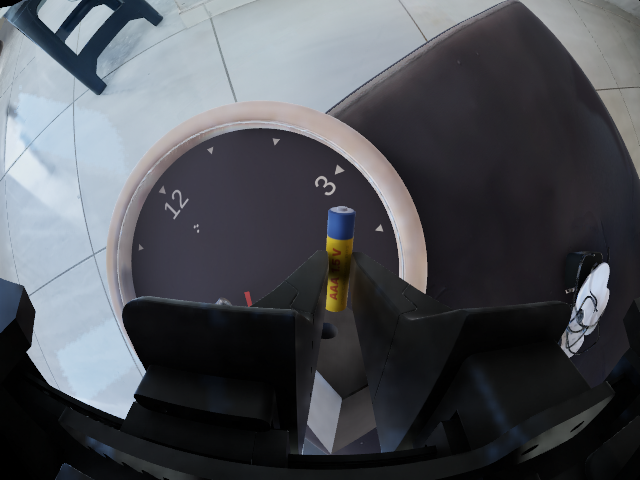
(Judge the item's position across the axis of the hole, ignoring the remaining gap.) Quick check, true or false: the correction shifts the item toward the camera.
True

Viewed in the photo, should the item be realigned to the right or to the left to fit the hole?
Left

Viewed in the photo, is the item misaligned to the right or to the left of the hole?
Right
